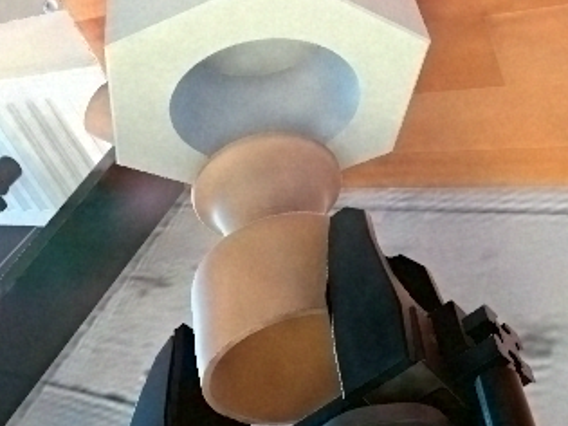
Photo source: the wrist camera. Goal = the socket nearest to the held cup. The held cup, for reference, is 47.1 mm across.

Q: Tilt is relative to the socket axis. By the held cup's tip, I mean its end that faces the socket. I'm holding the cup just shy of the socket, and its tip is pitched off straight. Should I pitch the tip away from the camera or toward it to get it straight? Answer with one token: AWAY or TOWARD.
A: TOWARD
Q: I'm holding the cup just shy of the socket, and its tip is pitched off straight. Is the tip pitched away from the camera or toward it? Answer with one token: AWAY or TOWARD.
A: AWAY
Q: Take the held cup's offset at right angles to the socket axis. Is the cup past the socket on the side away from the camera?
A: Yes
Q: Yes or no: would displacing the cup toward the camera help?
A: Yes
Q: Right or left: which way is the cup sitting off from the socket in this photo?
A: left
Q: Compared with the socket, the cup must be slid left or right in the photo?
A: Right
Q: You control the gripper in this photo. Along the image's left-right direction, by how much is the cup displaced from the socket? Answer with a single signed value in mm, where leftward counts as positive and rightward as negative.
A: +3 mm
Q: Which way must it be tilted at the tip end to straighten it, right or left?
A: right
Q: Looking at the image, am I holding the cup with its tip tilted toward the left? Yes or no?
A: Yes
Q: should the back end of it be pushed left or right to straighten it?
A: left
